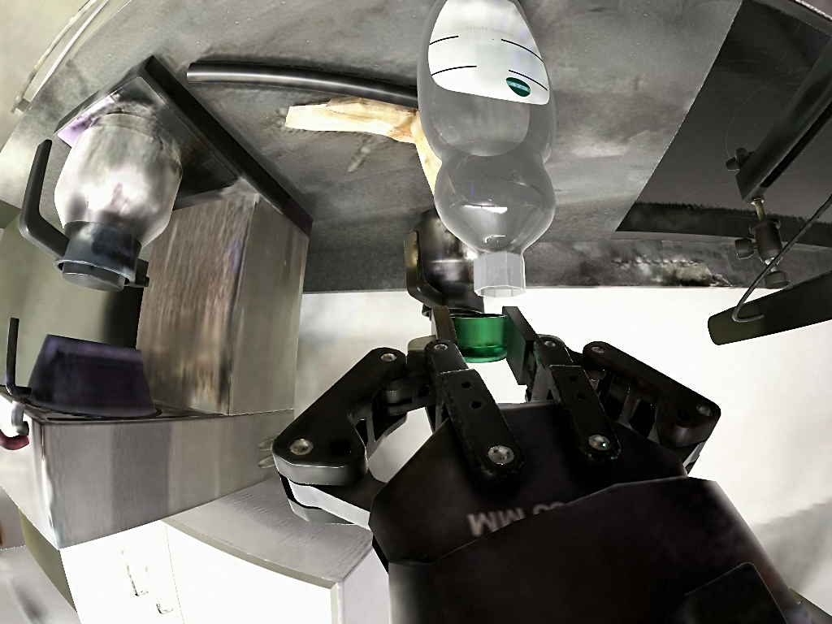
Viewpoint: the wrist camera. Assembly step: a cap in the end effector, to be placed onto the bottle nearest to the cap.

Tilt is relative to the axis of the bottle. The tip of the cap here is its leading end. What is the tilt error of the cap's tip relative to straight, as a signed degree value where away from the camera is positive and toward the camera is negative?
-14°

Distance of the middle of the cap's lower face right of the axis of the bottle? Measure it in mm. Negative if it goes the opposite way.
-11.5

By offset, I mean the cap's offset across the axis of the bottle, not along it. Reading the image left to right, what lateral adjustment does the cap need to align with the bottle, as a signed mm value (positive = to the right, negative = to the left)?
+11.5 mm
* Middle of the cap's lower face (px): (476, 315)
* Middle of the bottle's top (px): (500, 292)
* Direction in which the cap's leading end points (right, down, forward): [-0.02, -1.00, -0.05]
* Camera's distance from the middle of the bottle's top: 17.2 cm

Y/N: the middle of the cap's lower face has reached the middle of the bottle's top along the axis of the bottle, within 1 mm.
No
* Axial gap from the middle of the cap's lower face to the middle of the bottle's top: 11.2 mm
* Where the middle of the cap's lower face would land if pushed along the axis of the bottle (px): (476, 292)
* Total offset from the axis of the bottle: 11.5 mm
